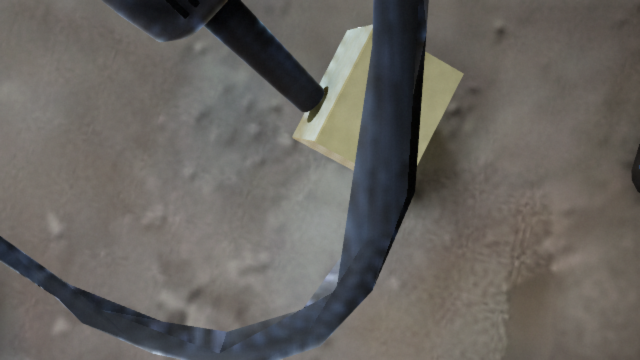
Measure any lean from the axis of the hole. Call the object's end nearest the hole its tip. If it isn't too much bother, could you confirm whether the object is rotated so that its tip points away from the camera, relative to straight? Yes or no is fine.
Yes
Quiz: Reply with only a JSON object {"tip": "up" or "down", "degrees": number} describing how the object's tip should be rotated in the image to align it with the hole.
{"tip": "up", "degrees": 14}
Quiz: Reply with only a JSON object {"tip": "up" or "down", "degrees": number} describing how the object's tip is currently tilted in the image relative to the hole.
{"tip": "down", "degrees": 14}
